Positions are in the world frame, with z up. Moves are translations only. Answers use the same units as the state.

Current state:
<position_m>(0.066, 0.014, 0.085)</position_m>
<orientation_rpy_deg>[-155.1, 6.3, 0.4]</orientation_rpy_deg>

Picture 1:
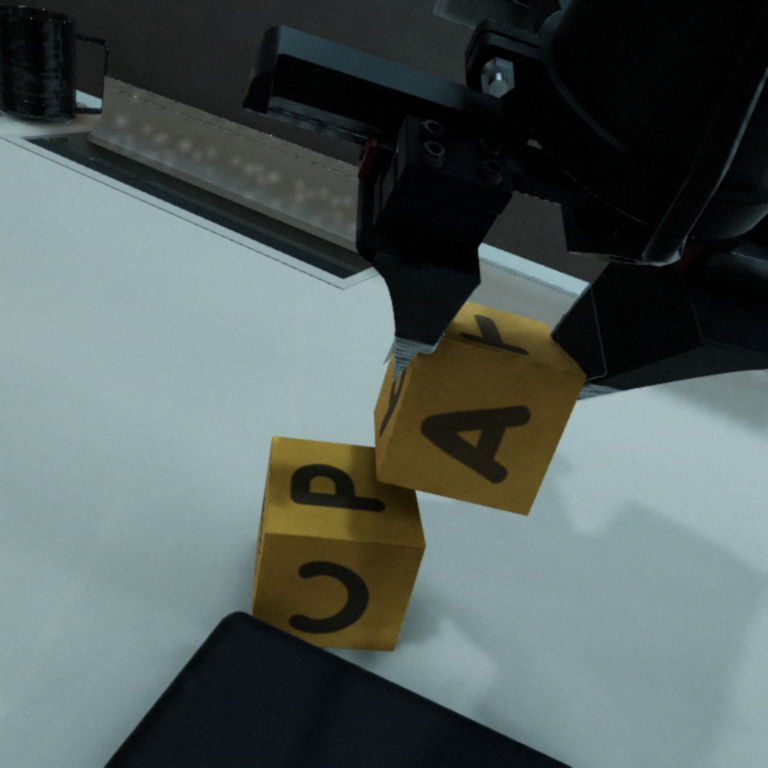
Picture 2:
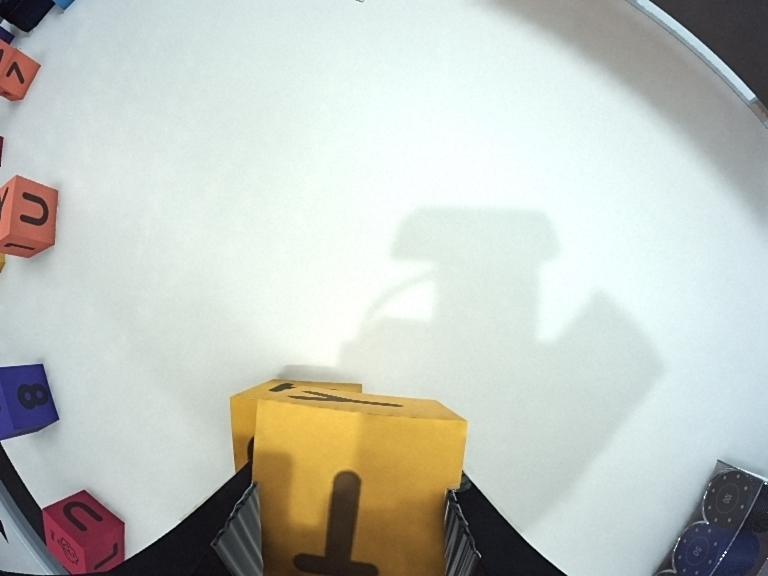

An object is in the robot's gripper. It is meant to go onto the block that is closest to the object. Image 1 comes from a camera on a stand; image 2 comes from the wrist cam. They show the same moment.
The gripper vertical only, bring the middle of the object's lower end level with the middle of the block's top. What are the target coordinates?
(0.066, 0.014, 0.075)
